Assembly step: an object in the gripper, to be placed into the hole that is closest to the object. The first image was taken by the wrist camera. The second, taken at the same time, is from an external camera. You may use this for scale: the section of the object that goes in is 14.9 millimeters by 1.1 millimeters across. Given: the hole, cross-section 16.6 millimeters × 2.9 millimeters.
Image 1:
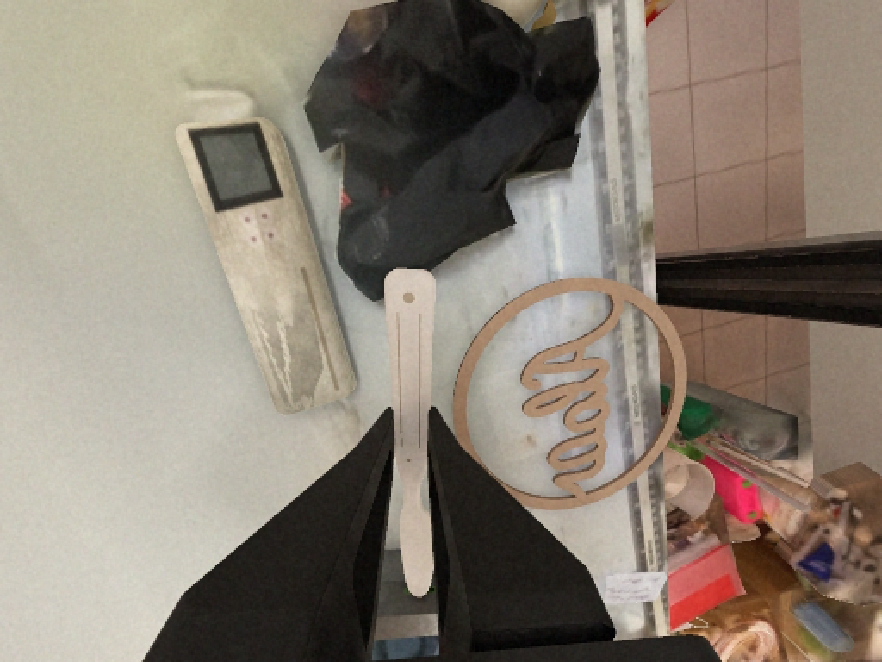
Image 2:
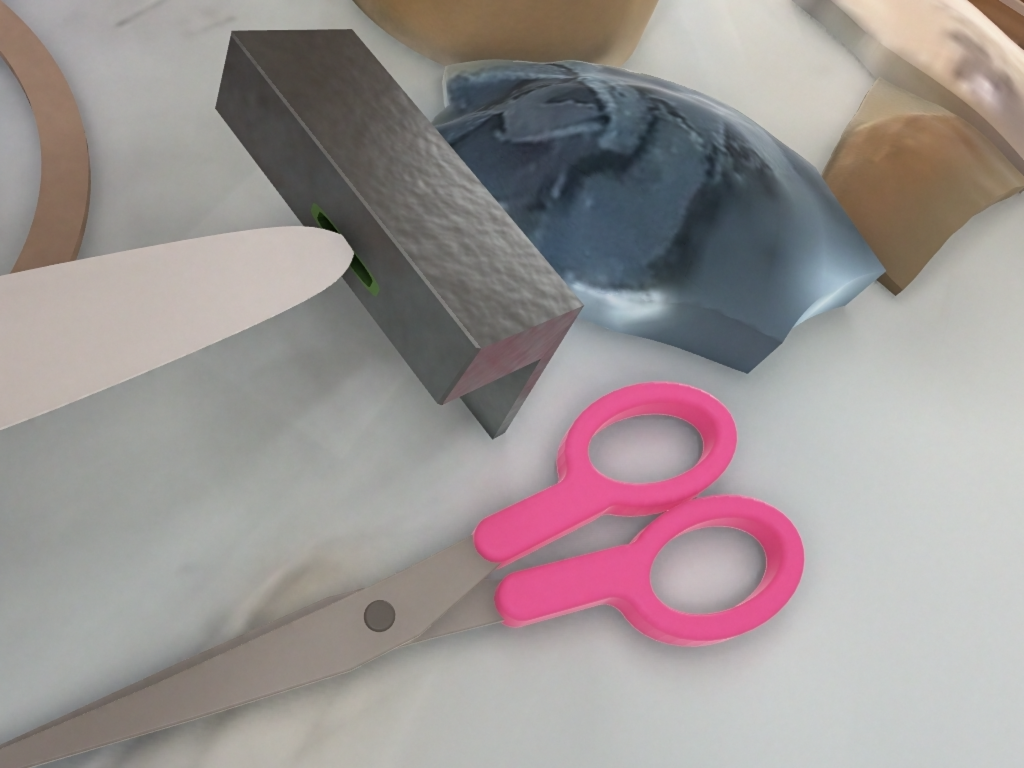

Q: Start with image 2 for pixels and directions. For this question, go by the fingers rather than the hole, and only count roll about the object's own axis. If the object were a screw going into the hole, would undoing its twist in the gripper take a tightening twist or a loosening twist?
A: It would take a loosening twist of 7 degrees.
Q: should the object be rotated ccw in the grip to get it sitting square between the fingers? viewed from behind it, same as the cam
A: yes
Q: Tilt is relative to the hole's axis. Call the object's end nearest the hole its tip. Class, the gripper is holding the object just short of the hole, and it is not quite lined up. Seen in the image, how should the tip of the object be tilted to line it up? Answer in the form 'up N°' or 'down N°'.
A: down 2°
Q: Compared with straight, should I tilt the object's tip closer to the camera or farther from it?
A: Closer to the camera.
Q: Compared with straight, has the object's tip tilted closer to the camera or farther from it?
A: Farther from the camera.
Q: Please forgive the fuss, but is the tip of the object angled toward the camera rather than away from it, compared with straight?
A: No
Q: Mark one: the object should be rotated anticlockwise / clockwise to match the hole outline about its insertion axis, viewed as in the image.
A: anticlockwise
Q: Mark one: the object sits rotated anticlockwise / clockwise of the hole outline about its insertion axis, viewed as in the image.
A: clockwise
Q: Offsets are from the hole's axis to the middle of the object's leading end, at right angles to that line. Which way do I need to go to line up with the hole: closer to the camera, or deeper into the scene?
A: Deeper into the scene.
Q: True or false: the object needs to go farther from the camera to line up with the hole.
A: True
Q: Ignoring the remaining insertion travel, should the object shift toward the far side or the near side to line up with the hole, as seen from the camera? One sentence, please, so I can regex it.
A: It should shift toward the far side.
